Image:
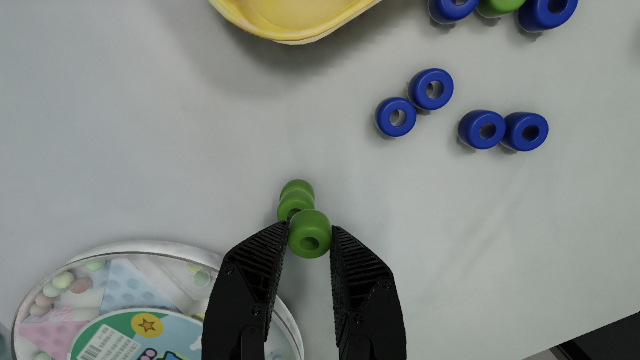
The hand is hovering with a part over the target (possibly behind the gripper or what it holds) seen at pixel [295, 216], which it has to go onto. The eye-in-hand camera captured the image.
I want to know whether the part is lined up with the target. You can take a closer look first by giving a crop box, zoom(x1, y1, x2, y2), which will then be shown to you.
zoom(250, 150, 370, 270)
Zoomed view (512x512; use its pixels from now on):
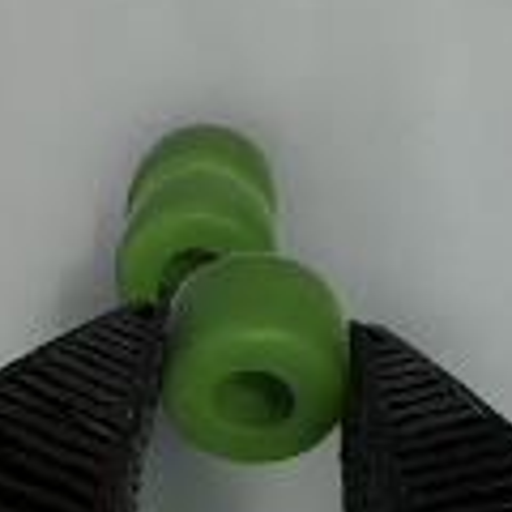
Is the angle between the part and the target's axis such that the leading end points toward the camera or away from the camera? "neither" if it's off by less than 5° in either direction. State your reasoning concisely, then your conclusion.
Leading end at (257, 315)
10 mm back along its center line: (255, 359)
If it were straight, that would be at (255, 347)
The difference has a component of 13.0 px away from the camera
At about 5.99 px/mm, that's 13.0 / 5.99 = 2.2 mm
Its rear end leans asin(2.2 / 10) = 13° that way, so its leading end points toward the camera
=> Toward
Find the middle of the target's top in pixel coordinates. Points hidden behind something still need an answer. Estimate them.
(194, 282)
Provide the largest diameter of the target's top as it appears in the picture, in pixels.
156 px
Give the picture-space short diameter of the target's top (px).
139 px
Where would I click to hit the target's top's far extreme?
(186, 352)
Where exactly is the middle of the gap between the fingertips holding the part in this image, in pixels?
(256, 328)
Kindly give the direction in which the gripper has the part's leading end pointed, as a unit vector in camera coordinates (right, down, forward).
[0.01, -0.52, 0.85]
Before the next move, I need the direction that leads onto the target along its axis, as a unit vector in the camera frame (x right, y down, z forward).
[0.00, -0.32, 0.95]
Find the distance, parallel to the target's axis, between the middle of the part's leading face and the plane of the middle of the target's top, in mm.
12.4 mm
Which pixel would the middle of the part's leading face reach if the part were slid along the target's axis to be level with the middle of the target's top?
(260, 280)
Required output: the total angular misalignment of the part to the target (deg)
13°
